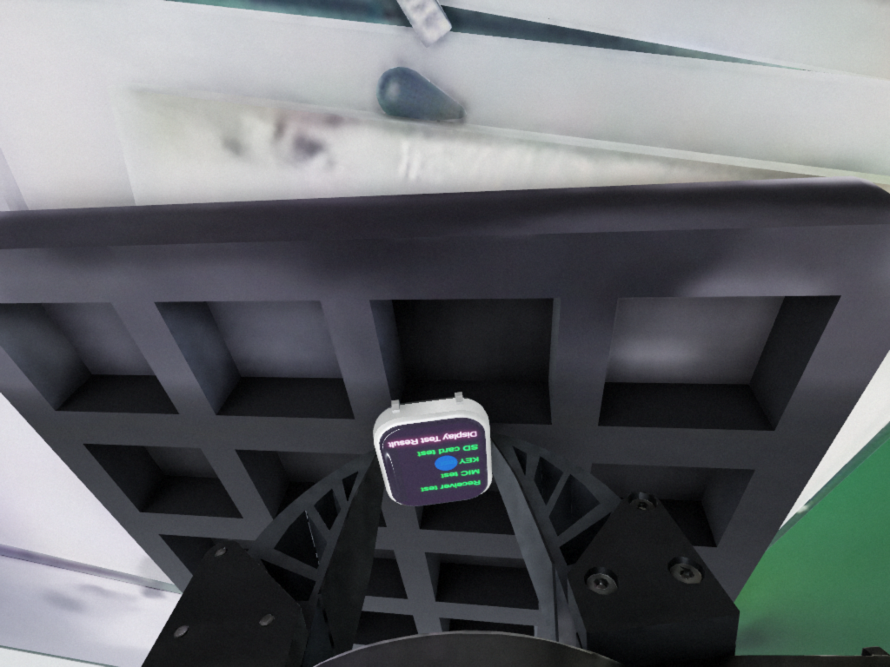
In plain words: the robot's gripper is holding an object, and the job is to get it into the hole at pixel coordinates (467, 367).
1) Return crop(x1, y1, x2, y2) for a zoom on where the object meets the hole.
crop(250, 210, 610, 570)
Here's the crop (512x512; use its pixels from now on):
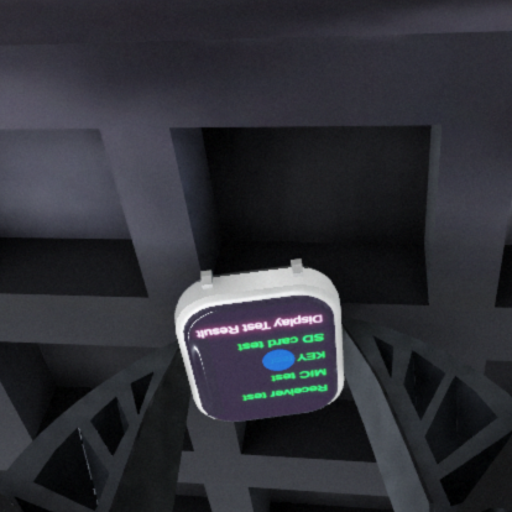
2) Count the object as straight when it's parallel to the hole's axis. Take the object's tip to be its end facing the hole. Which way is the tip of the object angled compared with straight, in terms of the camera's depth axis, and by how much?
Away from the camera, 3°
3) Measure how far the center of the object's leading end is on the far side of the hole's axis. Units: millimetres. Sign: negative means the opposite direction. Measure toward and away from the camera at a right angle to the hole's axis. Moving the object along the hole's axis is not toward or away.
27
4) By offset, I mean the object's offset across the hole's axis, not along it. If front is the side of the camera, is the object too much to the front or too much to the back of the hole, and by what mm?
Too much to the back, 27 mm.
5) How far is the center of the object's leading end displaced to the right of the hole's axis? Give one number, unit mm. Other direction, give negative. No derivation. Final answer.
-8
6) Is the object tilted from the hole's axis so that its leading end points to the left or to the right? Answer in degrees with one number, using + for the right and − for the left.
-12
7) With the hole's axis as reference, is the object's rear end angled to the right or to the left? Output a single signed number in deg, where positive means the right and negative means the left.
12
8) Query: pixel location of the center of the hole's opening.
[309, 223]
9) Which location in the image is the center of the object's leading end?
[261, 326]
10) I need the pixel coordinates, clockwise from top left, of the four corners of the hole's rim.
[167, 126], [443, 124], [430, 305], [206, 299]
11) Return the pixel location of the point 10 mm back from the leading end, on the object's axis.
[264, 359]
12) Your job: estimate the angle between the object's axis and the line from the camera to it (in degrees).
49
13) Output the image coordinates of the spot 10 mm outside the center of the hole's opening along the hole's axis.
[305, 254]
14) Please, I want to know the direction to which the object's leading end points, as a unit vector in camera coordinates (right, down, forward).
[-0.09, -0.59, 0.80]
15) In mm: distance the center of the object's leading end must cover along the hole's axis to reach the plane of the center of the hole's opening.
9 mm
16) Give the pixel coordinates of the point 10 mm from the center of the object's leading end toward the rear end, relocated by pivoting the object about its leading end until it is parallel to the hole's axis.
[255, 360]
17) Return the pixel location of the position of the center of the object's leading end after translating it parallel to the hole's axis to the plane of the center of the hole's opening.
[266, 297]
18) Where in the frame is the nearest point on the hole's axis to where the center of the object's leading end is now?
[306, 251]
